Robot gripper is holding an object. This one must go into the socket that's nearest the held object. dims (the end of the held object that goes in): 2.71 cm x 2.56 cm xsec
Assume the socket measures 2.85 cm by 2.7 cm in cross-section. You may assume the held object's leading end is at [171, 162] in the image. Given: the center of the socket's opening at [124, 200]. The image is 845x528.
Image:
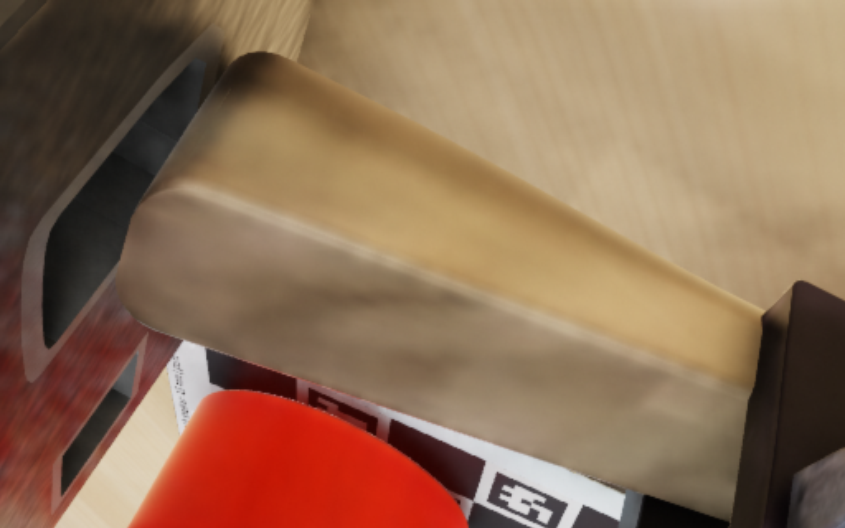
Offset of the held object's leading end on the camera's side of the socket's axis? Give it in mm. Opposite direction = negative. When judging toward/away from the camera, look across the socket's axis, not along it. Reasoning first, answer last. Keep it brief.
Leading end at [171, 162], socket at [124, 200]
Gap along the axis ≈ 1.1 mm
Pushed straight in, it lands at [162, 157]
Its miss has a component of 10.2 px away from the camera
Scale that way ≈ 2.29 px/mm
Offset = 10.2 / 2.29 = 4.5 mm
So: -4.5
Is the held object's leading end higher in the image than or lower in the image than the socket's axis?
Higher
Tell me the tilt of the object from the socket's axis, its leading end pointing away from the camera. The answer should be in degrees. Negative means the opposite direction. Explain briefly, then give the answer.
If it were straight, the object would be seen about 78° from end-on
It's seen about 80° from end-on
Its rear end leans 80 - 78 = 2° away from the camera, so its leading end points towards the camera
So: -2
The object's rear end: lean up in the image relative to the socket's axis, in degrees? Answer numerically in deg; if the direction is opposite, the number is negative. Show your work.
Leading end at [171, 162]
50 mm back along its center line: [583, 373]
If it were straight, that would be at [576, 394]
The difference has a component of 22.2 px up in the image
At about 9.0 px/mm, that's 22.2 / 9.0 = 2.5 mm
Its rear end leans asin(2.5 / 50) = 3° that way, so its leading end points down in the image
So: 3
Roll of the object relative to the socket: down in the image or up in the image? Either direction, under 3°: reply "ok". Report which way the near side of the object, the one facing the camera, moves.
Up
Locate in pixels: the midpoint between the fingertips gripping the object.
[784, 399]
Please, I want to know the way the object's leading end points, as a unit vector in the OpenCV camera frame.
[-0.88, -0.45, -0.15]
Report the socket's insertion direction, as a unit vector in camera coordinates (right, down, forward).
[-0.86, -0.50, -0.10]
